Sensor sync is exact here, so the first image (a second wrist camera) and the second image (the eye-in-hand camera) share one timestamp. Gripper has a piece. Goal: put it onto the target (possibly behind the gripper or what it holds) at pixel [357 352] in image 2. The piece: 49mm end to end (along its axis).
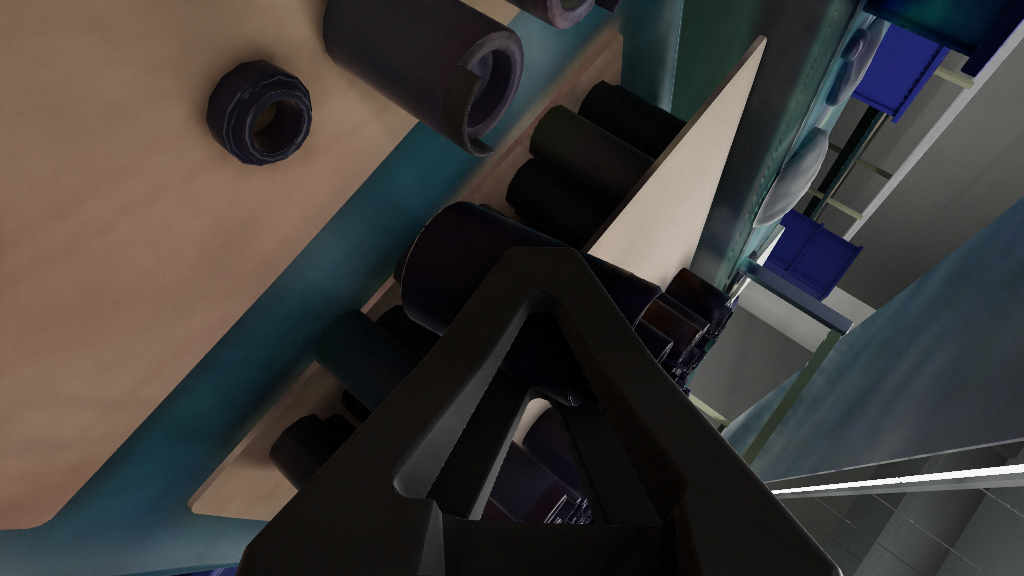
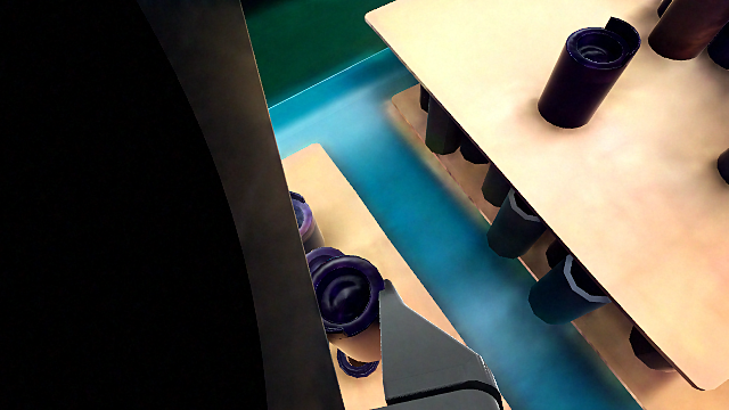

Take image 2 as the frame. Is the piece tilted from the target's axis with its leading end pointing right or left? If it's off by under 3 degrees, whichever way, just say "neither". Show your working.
Leading end at x=369, y=326
30 mm back along its center line: x=351, y=305
If it were straight, that would be at x=363, y=311
The difference has a component of 12.0 px left
At about 2.64 px/mm, that's 12.0 / 2.64 = 4.5 mm
Its rear end leans asin(4.5 / 30) = 9° that way, so its leading end points right
Answer: right
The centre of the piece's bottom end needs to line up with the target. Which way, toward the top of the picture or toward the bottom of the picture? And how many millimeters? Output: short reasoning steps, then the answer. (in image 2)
Leading end at x=369, y=326, target at x=357, y=352
Gap along the axis ≈ 51.5 mm
Pushed straight on, it lands at x=375, y=342
Its miss has a component of 10.2 px toward the top of the picture
Scale that way ≈ 1.88 px/mm
Offset = 10.2 / 1.88 = 5.4 mm
Answer: down, 5.4 mm
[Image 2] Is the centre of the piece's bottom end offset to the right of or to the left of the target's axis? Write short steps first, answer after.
Leading end at x=369, y=326, target at x=357, y=352
Gap along the axis ≈ 51.5 mm
Pushed straight on, it lands at x=375, y=342
Its miss has a component of 17.4 px right
Scale that way ≈ 1.77 px/mm
Offset = 17.4 / 1.77 = 9.8 mm
Answer: right
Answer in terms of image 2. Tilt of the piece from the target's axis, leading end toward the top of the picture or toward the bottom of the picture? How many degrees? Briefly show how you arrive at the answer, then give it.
Leading end at x=369, y=326
30 mm back along its center line: x=351, y=305
If it were straight, that would be at x=363, y=311
The difference has a component of 7.0 px toward the top of the picture
At about 2.68 px/mm, that's 7.0 / 2.68 = 2.6 mm
Its rear end leans asin(2.6 / 30) = 5° that way, so its leading end points toward the bottom of the picture
Answer: down, 5 degrees
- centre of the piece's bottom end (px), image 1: x=442, y=261
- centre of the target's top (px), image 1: x=279, y=127
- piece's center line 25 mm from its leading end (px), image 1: x=532, y=306
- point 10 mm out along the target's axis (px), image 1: x=306, y=147
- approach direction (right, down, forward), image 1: [-0.76, -0.56, 0.33]
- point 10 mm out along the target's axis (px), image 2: x=356, y=350
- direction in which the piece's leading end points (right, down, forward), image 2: [0.23, 0.53, 0.82]
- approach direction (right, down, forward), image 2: [0.08, 0.46, 0.88]
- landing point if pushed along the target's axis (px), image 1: x=299, y=154
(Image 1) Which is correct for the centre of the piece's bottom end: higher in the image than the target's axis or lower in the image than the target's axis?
lower
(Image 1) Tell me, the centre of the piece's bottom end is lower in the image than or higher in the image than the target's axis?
lower
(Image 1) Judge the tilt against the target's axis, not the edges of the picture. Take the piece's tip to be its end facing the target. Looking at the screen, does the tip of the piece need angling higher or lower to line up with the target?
Higher
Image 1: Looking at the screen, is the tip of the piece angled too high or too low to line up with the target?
Too low
